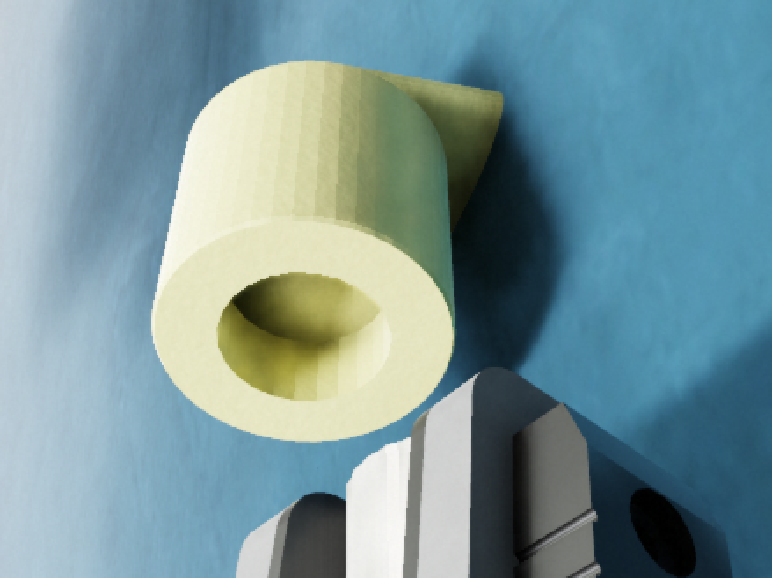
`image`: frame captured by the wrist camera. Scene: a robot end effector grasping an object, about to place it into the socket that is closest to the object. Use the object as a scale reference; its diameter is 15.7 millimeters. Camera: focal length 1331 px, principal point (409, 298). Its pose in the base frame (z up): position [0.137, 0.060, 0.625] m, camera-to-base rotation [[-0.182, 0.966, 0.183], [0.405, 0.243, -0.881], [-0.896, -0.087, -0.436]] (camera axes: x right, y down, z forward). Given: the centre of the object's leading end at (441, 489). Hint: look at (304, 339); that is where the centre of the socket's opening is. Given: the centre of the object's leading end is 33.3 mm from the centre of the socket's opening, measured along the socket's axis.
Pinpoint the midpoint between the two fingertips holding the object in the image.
(452, 570)

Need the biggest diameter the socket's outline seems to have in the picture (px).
175

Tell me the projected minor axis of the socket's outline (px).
128

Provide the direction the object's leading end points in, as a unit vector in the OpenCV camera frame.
[-0.03, -0.73, 0.68]

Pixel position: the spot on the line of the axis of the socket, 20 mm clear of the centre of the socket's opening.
(293, 478)

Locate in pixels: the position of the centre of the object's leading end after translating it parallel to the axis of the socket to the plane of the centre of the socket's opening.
(432, 240)

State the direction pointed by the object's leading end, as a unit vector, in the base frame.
[-0.58, -0.79, -0.21]

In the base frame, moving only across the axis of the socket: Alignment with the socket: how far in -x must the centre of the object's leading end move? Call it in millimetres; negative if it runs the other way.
-14

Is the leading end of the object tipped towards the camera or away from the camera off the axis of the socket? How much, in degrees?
6 deg towards

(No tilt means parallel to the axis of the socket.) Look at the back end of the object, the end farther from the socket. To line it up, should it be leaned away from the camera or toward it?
Toward it

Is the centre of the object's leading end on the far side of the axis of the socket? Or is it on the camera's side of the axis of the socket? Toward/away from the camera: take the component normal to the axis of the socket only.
camera's side

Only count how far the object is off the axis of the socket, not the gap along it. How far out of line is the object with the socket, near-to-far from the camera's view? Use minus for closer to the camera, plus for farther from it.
-14 mm

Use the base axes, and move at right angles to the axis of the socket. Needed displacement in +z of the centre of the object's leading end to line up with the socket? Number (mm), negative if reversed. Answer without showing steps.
+8

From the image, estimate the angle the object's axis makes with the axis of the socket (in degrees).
6
